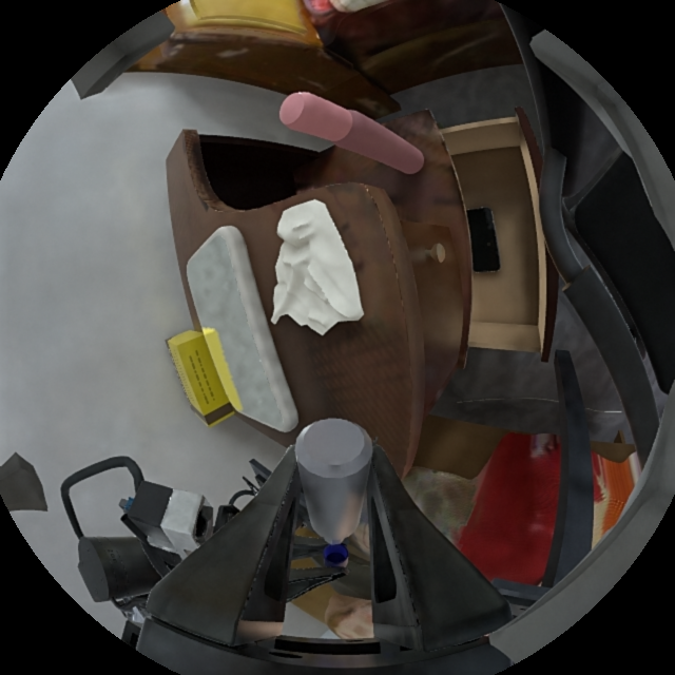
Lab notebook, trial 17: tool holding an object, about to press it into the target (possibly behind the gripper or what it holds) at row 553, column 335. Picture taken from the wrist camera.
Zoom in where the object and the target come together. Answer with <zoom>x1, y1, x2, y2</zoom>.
<zoom>280, 470, 390, 580</zoom>
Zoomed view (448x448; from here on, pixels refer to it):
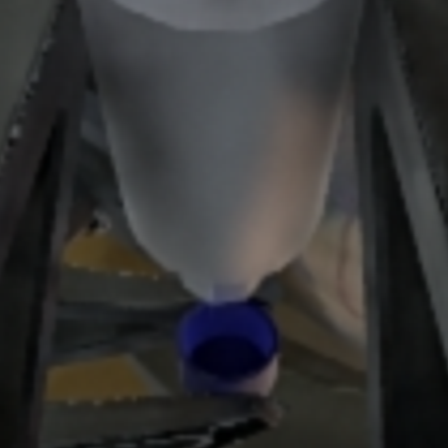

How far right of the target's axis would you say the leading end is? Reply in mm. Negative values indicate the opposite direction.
-1

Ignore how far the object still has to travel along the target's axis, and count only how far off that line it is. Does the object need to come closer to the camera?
Yes.

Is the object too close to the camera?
No.

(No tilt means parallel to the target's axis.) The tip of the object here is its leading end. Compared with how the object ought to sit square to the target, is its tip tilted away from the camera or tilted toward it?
Away from the camera

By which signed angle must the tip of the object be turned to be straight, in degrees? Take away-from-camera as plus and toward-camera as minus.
-5°
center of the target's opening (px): (227, 339)
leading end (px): (221, 265)
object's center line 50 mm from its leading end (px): (219, 144)
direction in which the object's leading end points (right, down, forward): [0.00, 0.88, 0.47]

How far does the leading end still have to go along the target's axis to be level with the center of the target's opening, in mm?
Hard to tell from this far: probably 23 to 44 mm. A closer look would settle it.
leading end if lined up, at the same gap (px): (228, 289)
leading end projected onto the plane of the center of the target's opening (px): (221, 318)
